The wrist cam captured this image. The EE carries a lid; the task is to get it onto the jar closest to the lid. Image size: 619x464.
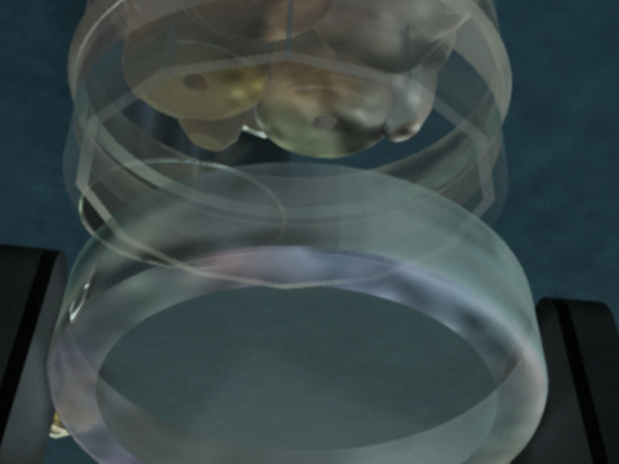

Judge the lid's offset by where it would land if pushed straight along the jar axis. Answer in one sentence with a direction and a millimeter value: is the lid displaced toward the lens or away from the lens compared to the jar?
It is displaced 11.7 mm away from the lens.

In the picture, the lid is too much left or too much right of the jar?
Too much right

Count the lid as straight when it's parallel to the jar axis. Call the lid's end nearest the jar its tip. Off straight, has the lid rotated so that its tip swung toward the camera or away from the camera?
Away from the camera

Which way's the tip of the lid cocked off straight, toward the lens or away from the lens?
Away
